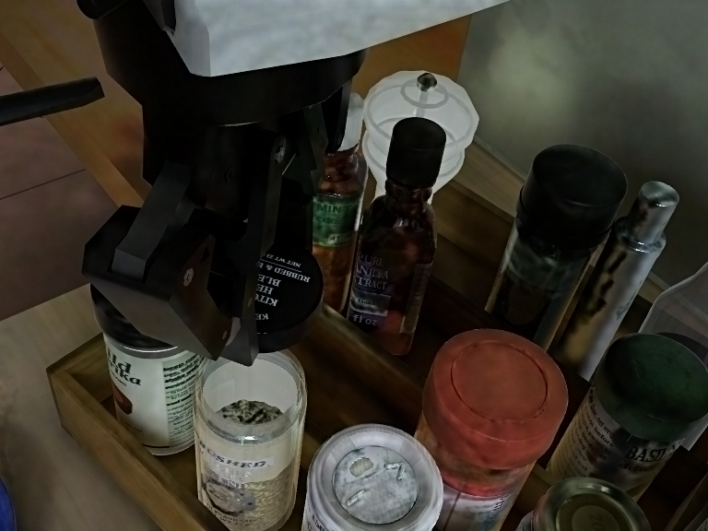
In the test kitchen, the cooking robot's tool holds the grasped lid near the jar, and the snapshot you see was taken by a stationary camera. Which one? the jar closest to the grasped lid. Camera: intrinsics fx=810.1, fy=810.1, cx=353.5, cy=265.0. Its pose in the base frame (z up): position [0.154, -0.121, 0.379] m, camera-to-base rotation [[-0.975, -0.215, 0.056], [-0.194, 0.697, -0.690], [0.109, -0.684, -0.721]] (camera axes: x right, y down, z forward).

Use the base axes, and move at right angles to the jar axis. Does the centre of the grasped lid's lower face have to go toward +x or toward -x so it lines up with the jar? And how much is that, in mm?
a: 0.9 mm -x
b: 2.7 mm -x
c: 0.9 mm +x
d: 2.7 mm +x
b

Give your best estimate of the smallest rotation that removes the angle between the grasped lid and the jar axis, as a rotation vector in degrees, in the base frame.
[7, 2, 0]

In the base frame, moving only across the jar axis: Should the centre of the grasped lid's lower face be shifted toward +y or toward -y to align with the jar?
+y

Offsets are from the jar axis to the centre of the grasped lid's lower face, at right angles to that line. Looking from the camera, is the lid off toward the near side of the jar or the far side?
Far side

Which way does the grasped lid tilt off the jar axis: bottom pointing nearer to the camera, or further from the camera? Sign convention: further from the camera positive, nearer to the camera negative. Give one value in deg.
7

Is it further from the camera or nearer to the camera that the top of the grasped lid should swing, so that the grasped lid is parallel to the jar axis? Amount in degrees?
7 degrees further

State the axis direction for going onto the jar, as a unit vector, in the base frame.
[0.00, 0.00, -1.00]

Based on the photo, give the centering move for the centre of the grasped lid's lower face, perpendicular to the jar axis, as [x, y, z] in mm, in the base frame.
[-2.7, 21.7, 0.0]
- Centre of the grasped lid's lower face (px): (260, 300)
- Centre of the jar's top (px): (250, 380)
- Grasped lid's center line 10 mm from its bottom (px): (261, 286)
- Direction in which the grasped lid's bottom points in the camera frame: [-0.11, 0.59, 0.80]
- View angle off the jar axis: 35 degrees
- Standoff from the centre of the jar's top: 24.2 mm
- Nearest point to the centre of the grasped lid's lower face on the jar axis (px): (251, 343)
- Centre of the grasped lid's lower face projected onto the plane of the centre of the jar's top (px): (259, 337)
